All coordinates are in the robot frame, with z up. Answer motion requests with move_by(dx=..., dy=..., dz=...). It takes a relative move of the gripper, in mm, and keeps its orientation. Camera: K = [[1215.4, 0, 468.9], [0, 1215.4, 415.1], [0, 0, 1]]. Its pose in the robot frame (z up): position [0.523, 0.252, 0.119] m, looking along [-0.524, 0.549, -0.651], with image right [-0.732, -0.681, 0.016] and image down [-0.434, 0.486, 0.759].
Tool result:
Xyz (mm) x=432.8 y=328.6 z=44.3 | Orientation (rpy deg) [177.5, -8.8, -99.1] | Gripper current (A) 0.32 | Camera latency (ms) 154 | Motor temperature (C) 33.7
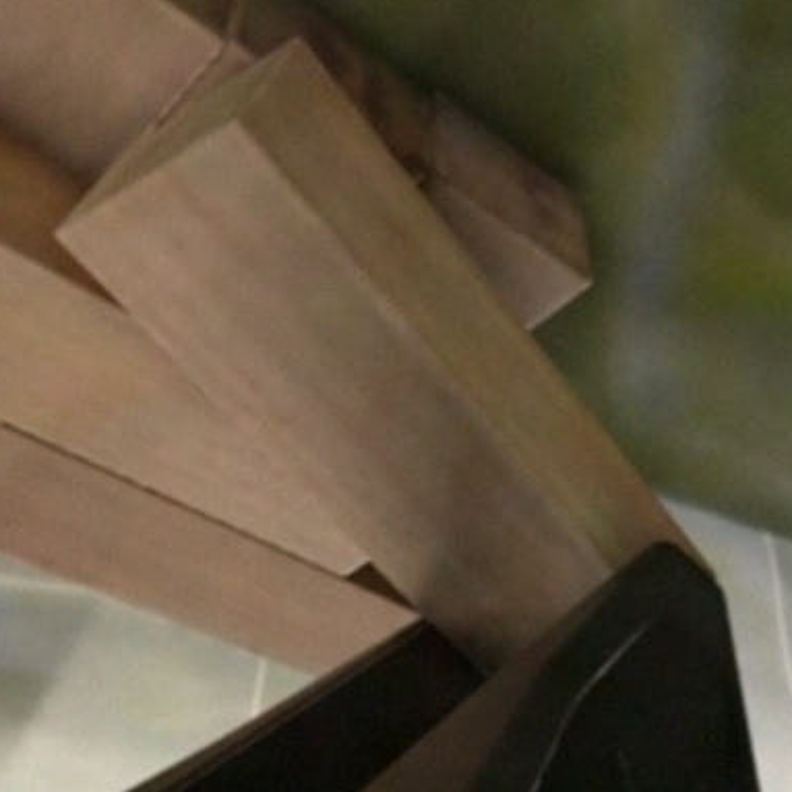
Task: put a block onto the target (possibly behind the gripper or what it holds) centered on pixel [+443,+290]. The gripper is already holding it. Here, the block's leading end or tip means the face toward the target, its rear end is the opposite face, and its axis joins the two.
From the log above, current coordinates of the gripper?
x=432.8 y=328.6 z=44.3
